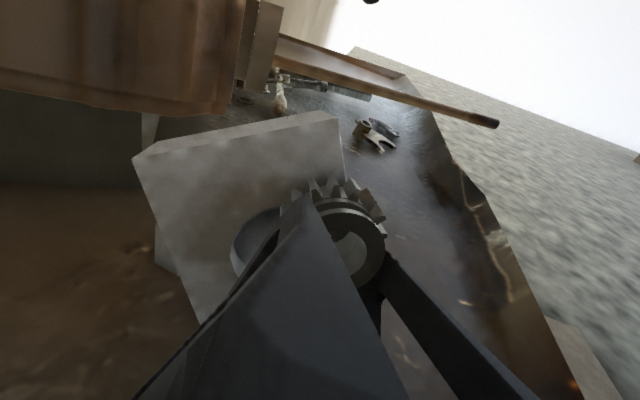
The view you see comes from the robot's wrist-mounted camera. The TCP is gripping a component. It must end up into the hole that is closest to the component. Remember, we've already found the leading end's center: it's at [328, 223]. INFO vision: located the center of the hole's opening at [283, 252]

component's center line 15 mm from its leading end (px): [335, 243]
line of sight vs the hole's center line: 31 deg
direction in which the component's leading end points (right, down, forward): [-0.12, -0.39, 0.91]
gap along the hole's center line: 2 mm
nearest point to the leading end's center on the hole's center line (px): [283, 255]
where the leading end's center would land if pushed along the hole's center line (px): [327, 220]
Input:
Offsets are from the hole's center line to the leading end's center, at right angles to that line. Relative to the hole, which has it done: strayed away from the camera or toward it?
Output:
toward
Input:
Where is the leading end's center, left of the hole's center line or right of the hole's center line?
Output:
right
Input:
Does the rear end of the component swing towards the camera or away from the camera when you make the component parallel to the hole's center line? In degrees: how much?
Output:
0 deg
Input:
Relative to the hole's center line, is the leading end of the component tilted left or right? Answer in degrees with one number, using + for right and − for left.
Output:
5
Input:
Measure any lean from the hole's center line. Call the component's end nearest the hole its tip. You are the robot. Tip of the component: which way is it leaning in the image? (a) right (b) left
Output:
a
